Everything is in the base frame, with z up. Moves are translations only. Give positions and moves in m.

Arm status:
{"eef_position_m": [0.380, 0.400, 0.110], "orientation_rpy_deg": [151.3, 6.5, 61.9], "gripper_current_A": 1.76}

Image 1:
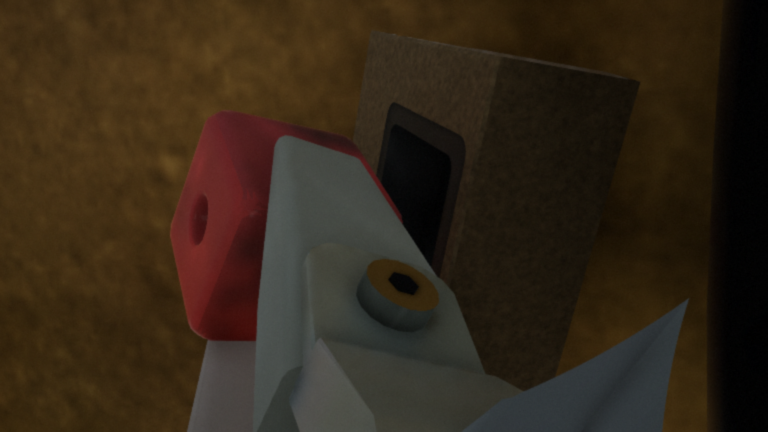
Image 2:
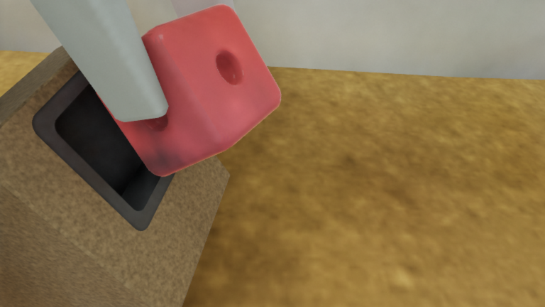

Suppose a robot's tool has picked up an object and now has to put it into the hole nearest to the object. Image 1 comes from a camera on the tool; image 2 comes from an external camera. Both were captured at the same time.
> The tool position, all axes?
[0.380, 0.400, 0.110]
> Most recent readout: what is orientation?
[151.3, 6.5, 61.9]
